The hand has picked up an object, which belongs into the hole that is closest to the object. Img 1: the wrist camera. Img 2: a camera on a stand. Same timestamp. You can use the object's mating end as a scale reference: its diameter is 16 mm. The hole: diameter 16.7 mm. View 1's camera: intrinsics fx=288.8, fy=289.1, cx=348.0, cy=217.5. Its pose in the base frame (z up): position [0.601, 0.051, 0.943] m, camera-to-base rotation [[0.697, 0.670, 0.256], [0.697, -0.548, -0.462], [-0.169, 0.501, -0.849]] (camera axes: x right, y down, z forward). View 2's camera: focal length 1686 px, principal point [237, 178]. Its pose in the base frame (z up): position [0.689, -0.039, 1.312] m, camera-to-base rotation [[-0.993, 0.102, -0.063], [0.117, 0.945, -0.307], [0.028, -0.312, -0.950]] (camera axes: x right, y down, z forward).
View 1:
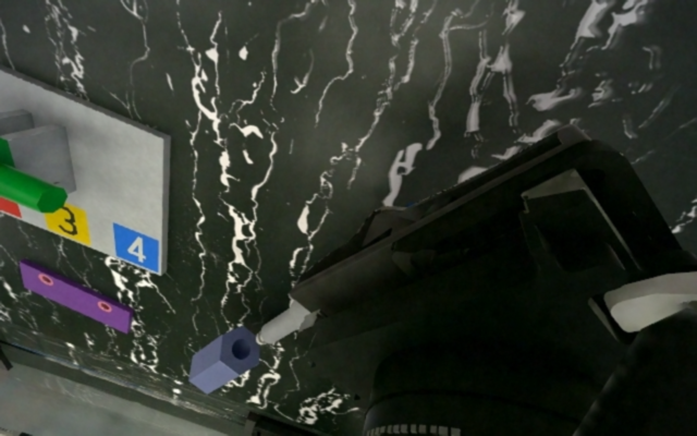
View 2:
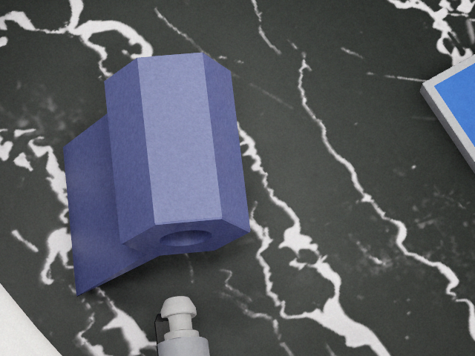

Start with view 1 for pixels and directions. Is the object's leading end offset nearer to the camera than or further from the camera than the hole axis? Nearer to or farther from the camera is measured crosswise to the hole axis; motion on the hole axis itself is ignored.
Further
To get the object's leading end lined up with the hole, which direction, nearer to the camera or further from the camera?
Nearer
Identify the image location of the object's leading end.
[260, 339]
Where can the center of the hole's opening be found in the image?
[241, 349]
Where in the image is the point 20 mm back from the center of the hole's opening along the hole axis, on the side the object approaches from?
[254, 340]
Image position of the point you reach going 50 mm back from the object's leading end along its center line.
[296, 316]
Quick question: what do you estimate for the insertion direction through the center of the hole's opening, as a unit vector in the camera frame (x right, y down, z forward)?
[-0.70, 0.55, 0.46]
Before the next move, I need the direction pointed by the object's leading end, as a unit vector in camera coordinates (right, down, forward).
[-0.69, 0.54, 0.48]
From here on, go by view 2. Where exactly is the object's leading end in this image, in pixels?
[176, 299]
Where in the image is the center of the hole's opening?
[185, 238]
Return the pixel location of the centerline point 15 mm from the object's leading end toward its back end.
[182, 346]
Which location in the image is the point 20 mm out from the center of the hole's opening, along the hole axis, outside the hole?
[192, 300]
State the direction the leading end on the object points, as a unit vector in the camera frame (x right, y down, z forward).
[-0.12, -0.94, 0.32]
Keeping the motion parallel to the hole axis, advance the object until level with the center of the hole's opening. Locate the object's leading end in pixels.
[170, 244]
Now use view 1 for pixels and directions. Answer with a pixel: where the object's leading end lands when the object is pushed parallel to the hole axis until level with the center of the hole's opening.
[248, 346]
